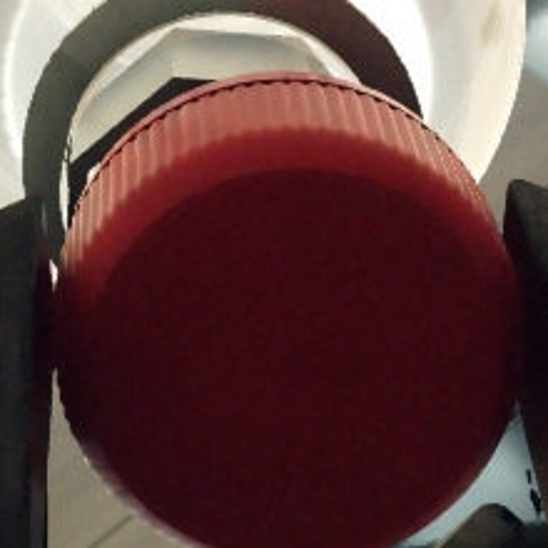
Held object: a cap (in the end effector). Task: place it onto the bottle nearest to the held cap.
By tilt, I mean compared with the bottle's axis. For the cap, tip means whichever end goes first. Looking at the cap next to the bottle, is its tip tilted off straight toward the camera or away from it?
Its tip is tilted off away from the camera.

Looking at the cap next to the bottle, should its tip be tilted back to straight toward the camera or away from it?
Its tip should be tilted back toward the camera.

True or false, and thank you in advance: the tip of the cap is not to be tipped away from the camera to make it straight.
True

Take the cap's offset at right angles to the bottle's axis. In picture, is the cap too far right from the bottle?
Yes

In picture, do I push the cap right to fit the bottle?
No

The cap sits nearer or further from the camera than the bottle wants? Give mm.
Further, 1.4 mm.

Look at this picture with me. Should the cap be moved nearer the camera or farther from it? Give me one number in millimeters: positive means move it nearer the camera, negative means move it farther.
+1.4 mm

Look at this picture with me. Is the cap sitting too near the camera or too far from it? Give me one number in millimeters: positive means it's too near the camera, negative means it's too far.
-1.4 mm
